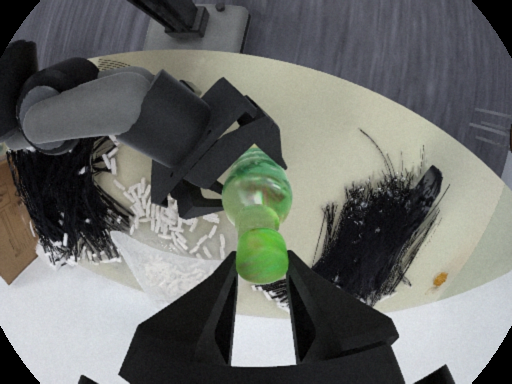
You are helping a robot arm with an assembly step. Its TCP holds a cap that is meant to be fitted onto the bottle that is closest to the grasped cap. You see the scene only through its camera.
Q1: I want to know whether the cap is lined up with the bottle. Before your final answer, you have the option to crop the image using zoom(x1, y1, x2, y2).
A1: zoom(210, 190, 310, 290)
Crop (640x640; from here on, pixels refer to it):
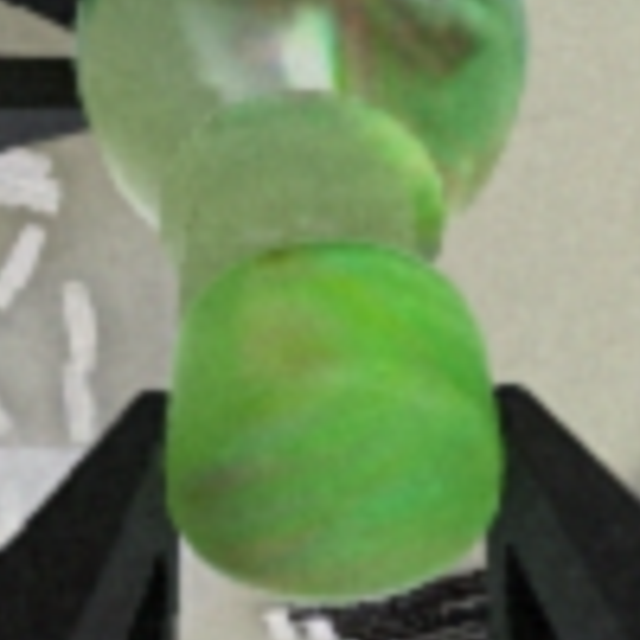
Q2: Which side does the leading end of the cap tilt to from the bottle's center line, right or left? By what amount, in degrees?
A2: left, 1 deg
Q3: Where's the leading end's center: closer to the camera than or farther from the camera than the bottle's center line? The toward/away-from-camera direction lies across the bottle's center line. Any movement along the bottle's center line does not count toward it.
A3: farther
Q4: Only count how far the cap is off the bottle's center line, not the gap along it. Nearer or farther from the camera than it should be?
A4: farther
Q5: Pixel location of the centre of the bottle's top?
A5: (301, 320)
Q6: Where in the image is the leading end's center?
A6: (329, 361)
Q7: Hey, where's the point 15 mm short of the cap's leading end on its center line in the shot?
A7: (332, 469)
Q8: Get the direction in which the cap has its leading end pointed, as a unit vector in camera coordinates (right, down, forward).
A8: [0.00, -0.40, 0.92]
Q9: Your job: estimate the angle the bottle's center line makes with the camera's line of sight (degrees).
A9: 37 deg
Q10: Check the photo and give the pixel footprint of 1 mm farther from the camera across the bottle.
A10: 8.2
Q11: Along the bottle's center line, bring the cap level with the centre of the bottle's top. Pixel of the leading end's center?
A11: (328, 349)
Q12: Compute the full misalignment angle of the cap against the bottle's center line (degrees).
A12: 1 deg
